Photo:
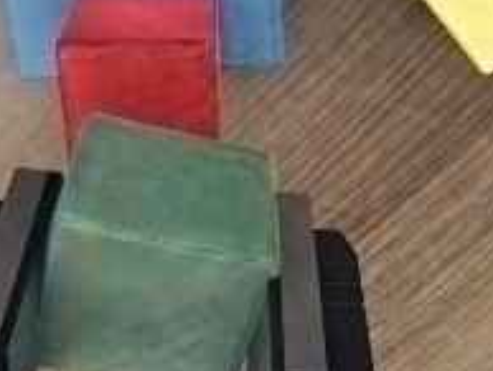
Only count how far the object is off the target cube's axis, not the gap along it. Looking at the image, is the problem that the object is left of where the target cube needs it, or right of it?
It's right of it.

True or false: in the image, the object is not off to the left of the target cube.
True

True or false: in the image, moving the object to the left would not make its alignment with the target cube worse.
True

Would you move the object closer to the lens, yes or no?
Yes

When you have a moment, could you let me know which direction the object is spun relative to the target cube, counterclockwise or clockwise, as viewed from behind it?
Clockwise

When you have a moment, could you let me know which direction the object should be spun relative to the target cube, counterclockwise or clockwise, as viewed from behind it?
Counterclockwise

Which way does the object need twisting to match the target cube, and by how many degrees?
Counterclockwise, 14.9°

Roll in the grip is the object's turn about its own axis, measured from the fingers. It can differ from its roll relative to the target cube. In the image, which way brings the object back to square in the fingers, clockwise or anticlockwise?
anticlockwise

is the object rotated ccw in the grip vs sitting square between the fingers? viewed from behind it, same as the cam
no

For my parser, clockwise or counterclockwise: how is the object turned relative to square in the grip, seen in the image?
clockwise
